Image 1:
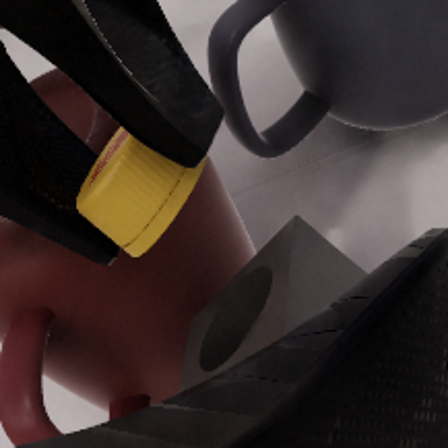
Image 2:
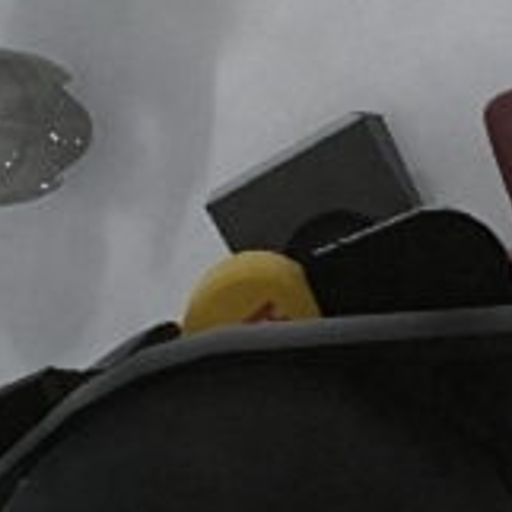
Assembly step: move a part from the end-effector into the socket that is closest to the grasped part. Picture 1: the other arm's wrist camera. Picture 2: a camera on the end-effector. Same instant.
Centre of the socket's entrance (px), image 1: x=234, y=317
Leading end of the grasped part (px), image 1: x=169, y=199
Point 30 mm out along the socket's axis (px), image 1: x=144, y=245
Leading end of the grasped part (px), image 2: x=256, y=321
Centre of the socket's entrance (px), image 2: x=340, y=269
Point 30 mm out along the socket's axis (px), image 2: x=353, y=304
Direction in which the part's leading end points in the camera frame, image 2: [-0.03, 0.03, 1.00]
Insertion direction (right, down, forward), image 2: [-0.03, -0.01, 1.00]
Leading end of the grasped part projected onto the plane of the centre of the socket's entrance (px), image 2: x=259, y=277
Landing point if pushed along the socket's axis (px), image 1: x=280, y=292

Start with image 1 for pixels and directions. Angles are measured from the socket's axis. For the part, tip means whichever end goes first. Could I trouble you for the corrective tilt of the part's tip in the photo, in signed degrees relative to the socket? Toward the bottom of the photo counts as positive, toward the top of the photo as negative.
+2°

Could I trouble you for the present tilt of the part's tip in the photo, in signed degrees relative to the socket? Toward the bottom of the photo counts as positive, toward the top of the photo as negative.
-2°

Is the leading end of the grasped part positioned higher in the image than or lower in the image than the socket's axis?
Higher

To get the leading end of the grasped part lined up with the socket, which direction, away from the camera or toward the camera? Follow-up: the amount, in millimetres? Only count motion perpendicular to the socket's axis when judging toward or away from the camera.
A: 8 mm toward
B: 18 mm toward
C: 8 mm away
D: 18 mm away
D
